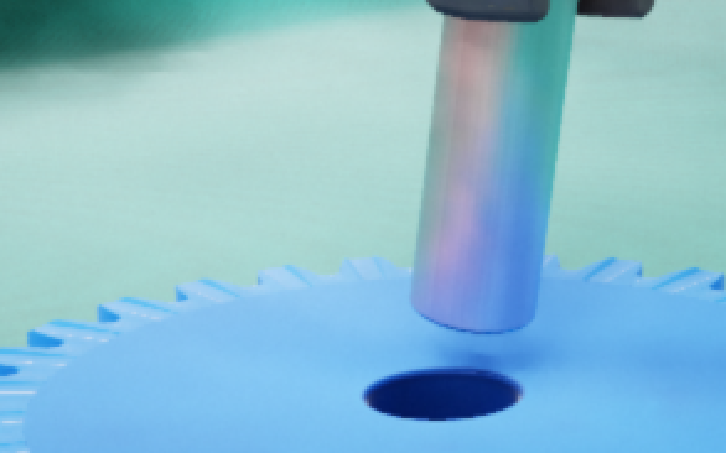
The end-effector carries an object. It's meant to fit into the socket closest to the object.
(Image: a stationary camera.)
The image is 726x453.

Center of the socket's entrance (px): (443, 392)
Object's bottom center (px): (472, 308)
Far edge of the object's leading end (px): (472, 283)
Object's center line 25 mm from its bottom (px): (503, 59)
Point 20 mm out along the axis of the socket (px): (437, 182)
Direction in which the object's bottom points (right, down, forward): [-0.12, 0.96, 0.26]
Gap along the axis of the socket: 6 mm
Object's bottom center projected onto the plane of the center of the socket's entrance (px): (473, 366)
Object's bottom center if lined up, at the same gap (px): (441, 333)

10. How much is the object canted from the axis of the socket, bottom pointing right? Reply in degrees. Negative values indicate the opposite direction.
-8

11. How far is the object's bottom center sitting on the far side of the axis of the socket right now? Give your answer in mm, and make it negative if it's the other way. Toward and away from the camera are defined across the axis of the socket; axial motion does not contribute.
8

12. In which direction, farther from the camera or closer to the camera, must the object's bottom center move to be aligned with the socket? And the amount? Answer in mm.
Closer, 8 mm

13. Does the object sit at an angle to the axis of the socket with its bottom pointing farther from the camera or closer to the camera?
Farther

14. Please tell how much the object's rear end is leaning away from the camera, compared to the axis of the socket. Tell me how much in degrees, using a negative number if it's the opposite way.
-7
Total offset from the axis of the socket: 8 mm
